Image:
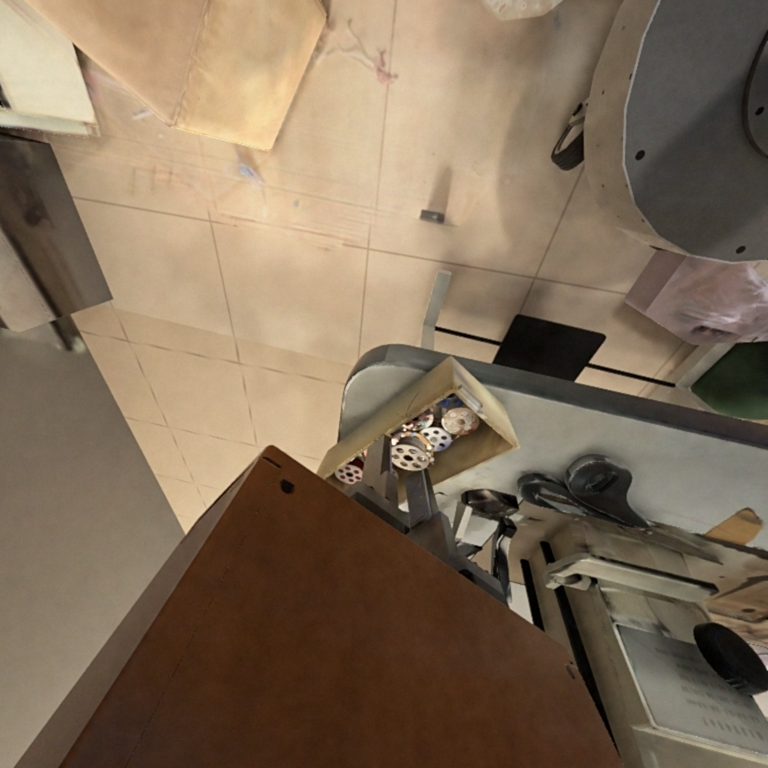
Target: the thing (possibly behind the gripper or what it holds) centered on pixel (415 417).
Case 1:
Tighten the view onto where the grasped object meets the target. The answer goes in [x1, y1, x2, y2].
[370, 360, 480, 470]
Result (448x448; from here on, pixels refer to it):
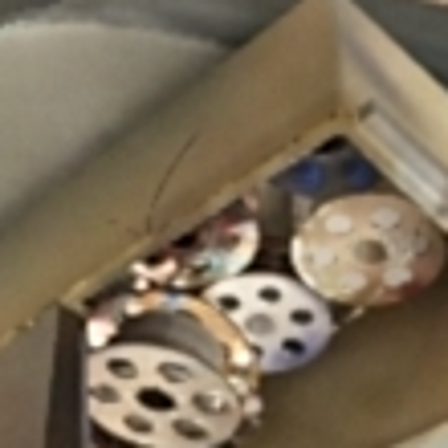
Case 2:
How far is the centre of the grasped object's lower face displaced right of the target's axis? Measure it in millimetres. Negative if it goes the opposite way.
-0.5
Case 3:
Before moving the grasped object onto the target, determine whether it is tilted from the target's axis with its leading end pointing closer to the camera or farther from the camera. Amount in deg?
Closer, 6°
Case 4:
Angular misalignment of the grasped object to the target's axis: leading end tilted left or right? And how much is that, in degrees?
Right, 6°
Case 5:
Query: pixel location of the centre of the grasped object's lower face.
(169, 341)
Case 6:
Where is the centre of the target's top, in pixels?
(183, 234)
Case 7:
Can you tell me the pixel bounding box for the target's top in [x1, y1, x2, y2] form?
[111, 176, 258, 287]
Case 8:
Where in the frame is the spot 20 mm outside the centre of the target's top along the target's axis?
(175, 315)
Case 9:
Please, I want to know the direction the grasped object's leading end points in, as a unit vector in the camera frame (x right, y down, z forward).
[0.27, -0.64, 0.72]
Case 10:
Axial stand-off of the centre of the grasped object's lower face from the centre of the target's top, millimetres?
27.8 mm
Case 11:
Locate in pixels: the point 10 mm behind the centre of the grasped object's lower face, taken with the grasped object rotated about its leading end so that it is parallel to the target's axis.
(163, 391)
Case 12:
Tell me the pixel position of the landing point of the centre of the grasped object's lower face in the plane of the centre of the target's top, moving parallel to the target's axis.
(181, 225)
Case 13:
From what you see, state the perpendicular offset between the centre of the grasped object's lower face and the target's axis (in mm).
2.0 mm
